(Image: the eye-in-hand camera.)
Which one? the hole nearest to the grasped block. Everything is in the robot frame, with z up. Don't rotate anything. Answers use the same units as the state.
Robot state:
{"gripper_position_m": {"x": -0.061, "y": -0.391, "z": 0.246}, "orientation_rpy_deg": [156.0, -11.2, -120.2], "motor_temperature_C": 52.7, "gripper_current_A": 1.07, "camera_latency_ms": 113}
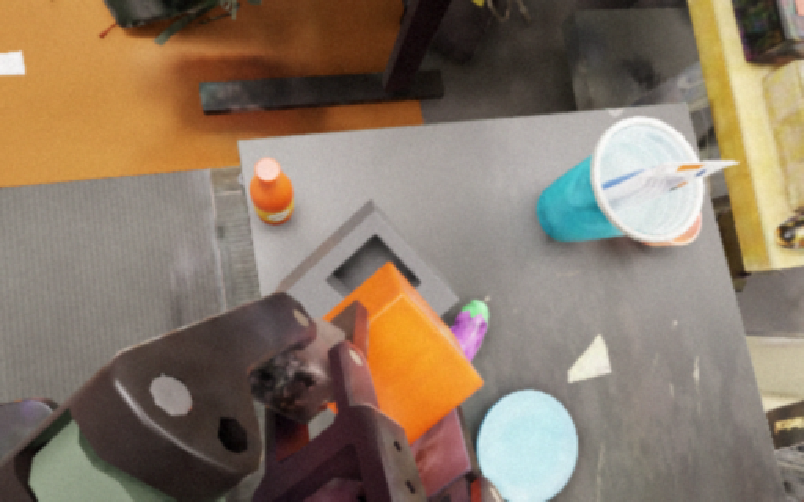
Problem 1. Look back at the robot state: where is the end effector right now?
{"x": -0.061, "y": -0.391, "z": 0.246}
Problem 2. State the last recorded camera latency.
113 ms
